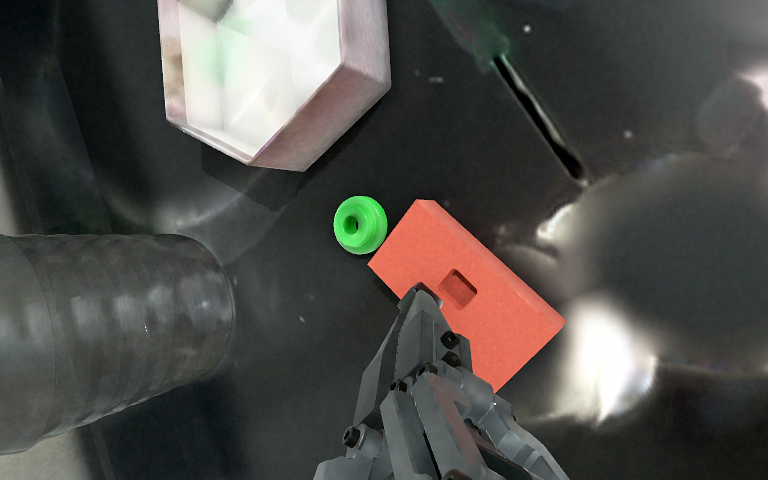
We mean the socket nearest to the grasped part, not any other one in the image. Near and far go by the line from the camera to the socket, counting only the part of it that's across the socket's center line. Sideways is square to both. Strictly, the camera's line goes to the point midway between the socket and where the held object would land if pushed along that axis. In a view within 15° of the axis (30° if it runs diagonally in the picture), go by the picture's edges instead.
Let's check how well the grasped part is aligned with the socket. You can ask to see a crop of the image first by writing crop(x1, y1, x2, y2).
crop(370, 240, 470, 340)
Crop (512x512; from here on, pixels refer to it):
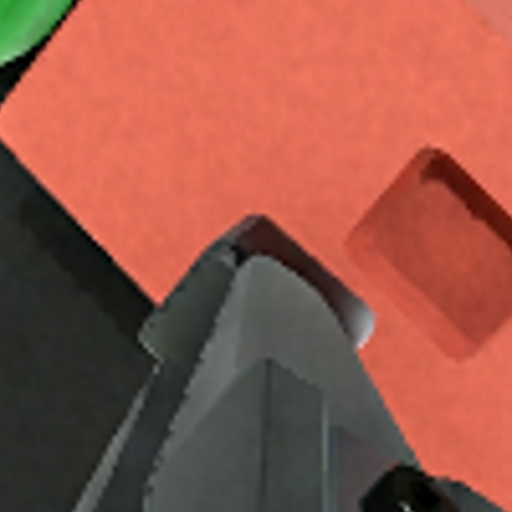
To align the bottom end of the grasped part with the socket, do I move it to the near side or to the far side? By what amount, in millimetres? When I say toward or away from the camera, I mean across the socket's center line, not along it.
4.5 mm to the near side
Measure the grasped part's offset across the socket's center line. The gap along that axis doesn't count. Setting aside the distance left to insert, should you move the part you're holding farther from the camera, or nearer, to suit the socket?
Nearer
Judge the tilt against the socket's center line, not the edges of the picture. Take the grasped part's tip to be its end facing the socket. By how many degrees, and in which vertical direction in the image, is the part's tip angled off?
9° up
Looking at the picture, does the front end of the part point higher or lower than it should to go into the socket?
higher
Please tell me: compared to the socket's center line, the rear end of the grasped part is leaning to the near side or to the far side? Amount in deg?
3° to the near side
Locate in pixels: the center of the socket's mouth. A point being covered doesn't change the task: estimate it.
(444,253)
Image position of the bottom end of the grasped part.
(281,308)
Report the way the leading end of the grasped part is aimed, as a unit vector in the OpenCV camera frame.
[0.40, -0.17, 0.90]
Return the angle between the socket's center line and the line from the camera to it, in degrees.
23
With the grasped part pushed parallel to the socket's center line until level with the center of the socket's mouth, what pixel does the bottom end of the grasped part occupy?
(399,263)
